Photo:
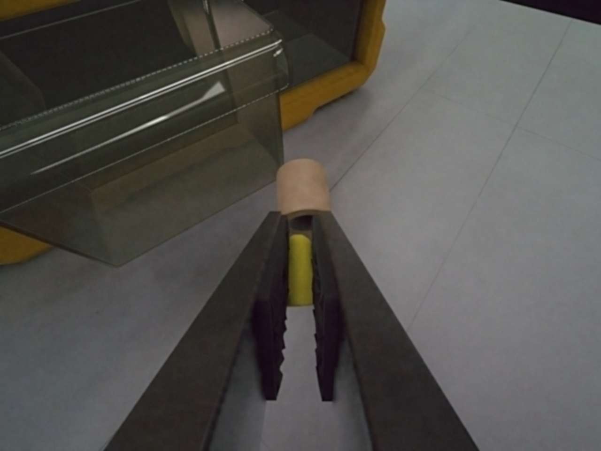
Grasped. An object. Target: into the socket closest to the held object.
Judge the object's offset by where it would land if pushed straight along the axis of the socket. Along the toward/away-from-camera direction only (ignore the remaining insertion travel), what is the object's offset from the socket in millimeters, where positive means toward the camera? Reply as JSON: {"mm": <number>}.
{"mm": 3}
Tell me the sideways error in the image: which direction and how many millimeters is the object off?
Left, 4 mm
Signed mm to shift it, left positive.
-4 mm
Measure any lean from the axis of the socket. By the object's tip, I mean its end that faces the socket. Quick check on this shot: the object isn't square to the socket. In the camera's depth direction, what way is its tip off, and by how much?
Toward the camera, 7°
